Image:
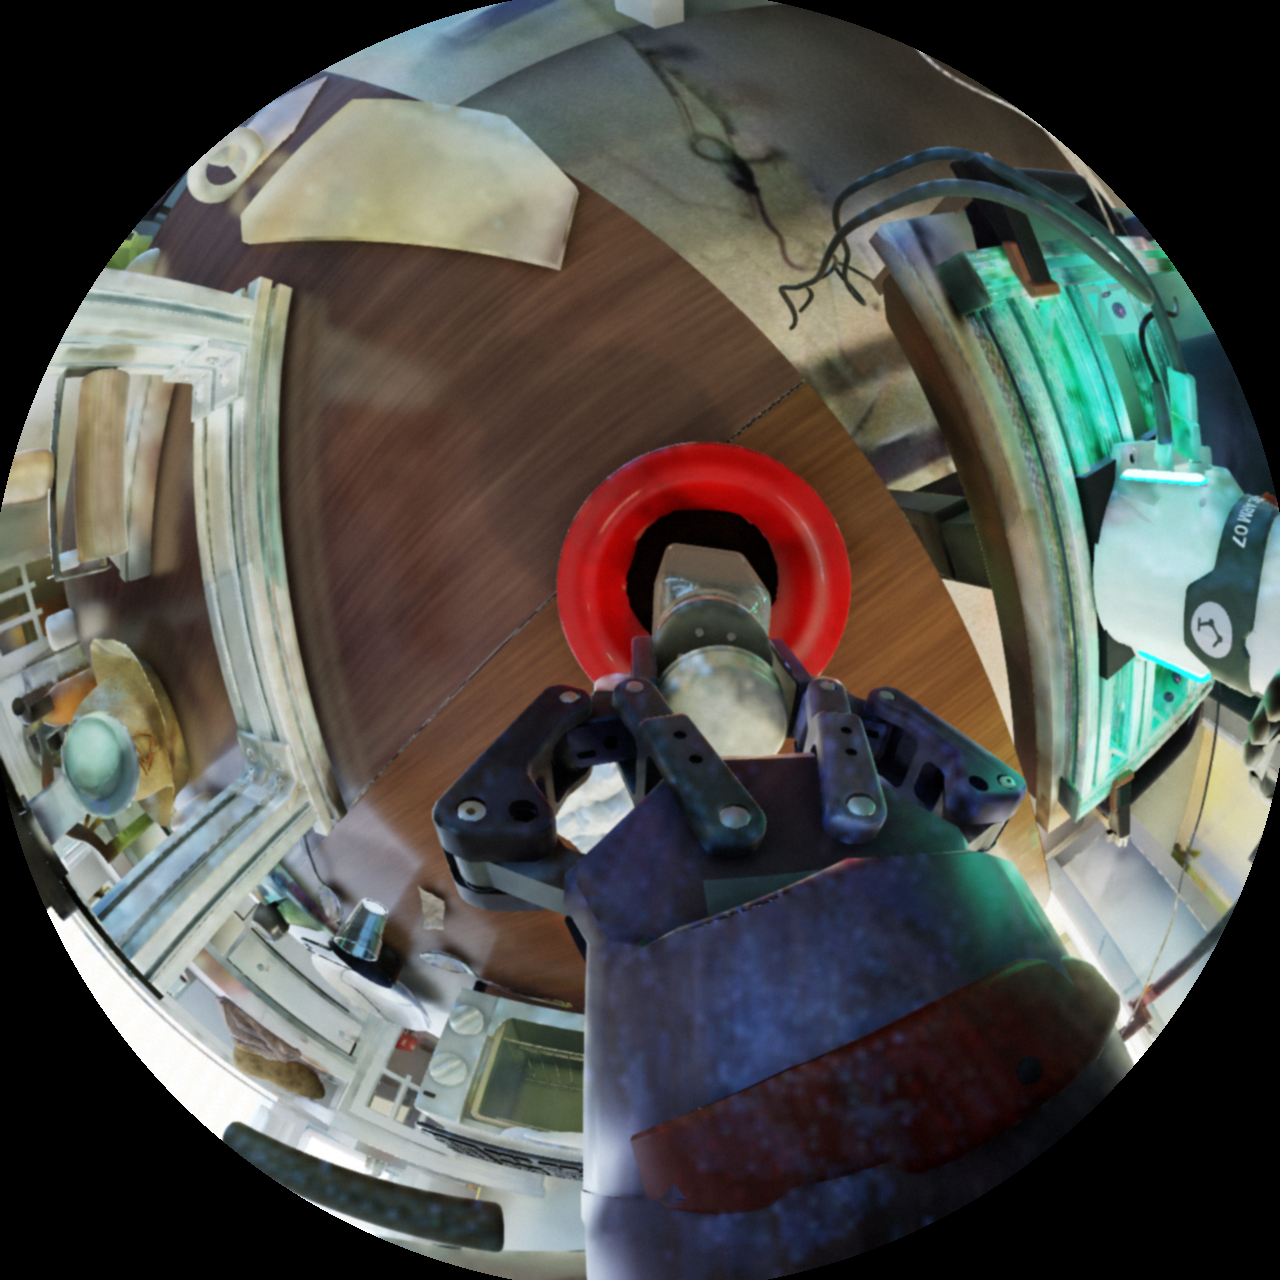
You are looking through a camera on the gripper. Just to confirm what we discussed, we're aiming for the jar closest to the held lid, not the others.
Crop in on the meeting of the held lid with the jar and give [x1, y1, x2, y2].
[530, 530, 900, 900]
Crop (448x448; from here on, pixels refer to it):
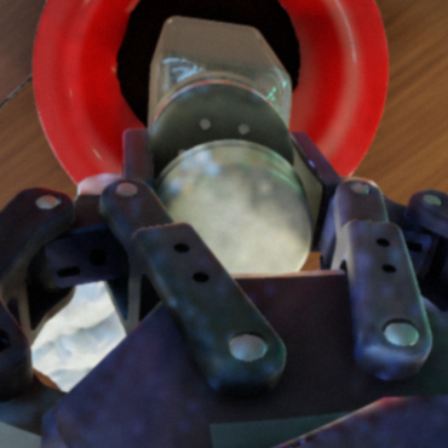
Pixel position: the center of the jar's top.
(221, 160)
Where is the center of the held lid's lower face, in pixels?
(228, 216)
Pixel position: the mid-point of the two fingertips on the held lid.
(213, 155)
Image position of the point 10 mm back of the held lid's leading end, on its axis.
(235, 236)
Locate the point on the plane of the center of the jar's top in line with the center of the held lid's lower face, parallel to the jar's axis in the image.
(227, 208)
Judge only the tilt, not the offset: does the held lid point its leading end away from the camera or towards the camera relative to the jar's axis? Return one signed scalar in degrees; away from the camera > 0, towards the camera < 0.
-7
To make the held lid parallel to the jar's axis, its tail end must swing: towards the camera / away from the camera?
towards
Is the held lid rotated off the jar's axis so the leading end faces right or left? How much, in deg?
left, 4 degrees
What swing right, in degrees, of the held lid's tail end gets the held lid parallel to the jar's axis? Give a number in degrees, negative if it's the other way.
-4
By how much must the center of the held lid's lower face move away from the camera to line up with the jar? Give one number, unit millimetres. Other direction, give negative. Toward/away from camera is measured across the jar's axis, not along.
-14.8
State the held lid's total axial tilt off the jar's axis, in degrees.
8 degrees
